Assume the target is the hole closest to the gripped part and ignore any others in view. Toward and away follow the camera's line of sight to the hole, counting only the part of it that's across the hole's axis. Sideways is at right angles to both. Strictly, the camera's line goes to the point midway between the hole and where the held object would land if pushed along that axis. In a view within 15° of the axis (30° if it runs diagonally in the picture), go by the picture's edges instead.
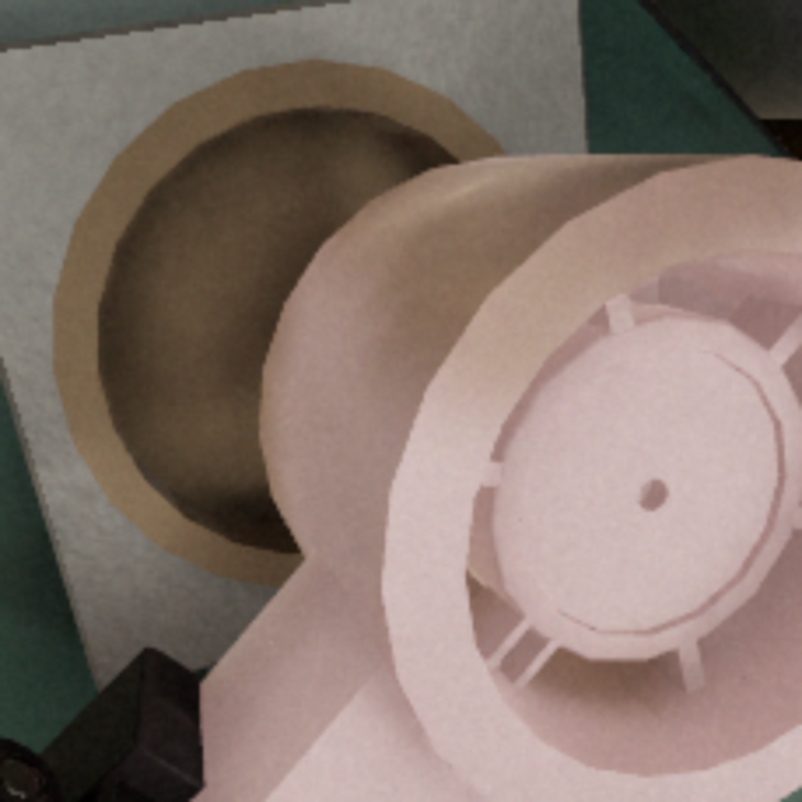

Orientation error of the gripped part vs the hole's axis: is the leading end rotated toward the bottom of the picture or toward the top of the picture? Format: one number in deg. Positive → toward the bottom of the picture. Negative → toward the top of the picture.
0

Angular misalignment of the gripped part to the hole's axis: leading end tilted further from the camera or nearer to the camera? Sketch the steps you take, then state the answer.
If it were straight, the gripped part would be seen about 31° from end-on
It's seen about 27° from end-on
Its back end leans 31 - 27 = 4° nearer to the camera, so its leading end points further from the camera
Answer: Further

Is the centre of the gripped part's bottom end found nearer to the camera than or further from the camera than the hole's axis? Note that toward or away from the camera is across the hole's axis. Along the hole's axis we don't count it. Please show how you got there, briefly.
Leading end at (494, 408), hole at (328, 345)
Gap along the axis ≈ 30.0 mm
Pushed straight in, it lands at (405, 359)
Its miss has a component of 74.2 px further from the camera
Scale that way ≈ 6.23 px/mm
Offset = 74.2 / 6.23 = 11.9 mm
Answer: Further

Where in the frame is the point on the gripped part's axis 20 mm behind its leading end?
(568, 449)

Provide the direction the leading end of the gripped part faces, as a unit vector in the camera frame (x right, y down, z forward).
[-0.32, -0.30, 0.90]

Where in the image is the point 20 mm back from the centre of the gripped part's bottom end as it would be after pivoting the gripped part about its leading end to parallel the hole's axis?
(576, 453)

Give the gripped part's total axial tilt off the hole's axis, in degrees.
3
